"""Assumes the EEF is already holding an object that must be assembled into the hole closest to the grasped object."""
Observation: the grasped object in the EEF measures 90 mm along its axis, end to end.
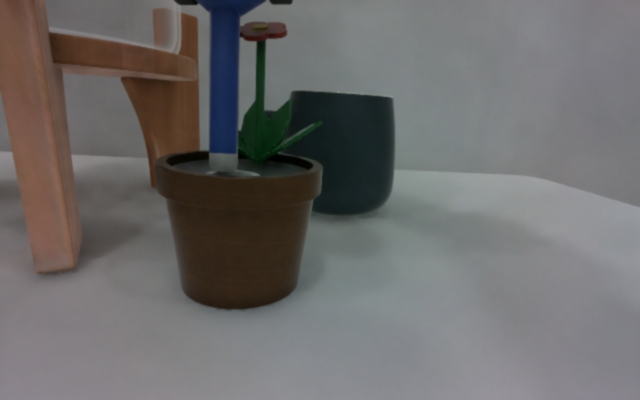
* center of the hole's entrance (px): (232,175)
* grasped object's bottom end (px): (223,171)
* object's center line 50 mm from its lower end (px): (224,35)
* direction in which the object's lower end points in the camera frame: [-0.05, 0.99, 0.14]
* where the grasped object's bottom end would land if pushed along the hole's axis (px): (223,175)
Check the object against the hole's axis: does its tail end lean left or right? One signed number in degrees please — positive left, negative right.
-1
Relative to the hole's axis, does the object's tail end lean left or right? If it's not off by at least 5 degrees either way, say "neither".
neither
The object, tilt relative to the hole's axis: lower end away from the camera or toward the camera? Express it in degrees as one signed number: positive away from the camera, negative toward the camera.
-7
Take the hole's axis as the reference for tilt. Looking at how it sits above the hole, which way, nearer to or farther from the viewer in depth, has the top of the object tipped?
Away from the viewer
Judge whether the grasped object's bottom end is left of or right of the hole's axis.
left
